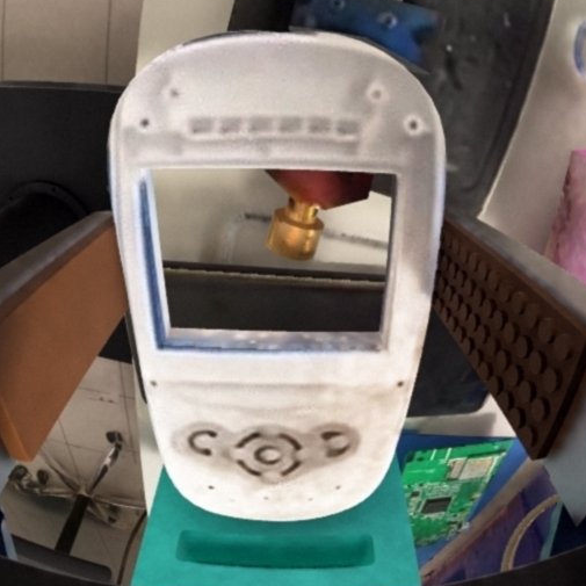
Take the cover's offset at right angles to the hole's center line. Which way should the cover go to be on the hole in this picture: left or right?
left
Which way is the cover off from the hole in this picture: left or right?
right
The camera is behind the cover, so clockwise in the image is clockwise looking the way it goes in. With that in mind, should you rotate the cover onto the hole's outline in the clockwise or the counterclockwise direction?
Rotate it in the clockwise direction.
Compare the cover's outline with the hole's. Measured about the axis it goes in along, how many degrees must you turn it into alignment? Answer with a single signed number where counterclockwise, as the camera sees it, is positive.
-2 degrees
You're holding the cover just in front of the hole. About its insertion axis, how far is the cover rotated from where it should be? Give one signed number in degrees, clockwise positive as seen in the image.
-2°
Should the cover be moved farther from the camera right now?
No
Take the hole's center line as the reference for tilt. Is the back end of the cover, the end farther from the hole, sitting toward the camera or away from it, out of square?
Away from it
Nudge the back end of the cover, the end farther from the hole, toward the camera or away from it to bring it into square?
Toward the camera
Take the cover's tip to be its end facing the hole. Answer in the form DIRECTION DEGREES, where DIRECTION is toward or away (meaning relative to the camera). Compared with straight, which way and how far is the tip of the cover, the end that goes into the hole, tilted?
toward 7
